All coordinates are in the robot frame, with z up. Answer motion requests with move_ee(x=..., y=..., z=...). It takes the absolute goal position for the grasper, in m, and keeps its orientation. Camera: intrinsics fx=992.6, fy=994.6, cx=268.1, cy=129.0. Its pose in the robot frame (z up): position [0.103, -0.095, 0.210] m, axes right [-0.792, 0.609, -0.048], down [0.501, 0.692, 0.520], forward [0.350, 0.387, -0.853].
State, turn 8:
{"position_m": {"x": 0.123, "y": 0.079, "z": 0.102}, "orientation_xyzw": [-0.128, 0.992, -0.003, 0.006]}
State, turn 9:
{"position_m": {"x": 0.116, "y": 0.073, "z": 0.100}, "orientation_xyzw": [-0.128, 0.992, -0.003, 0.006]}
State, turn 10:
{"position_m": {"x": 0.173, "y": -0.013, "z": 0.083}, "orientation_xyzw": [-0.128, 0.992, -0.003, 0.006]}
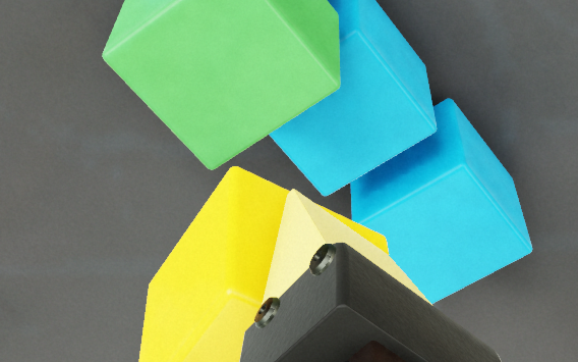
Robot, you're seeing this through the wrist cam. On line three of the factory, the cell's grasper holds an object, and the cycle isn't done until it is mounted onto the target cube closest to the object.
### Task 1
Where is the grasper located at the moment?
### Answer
{"x": 0.173, "y": -0.013, "z": 0.083}
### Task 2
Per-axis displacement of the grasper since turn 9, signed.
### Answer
{"x": 0.057, "y": -0.086, "z": -0.017}
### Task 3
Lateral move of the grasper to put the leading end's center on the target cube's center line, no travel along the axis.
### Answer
move_ee(x=0.163, y=-0.005, z=0.083)
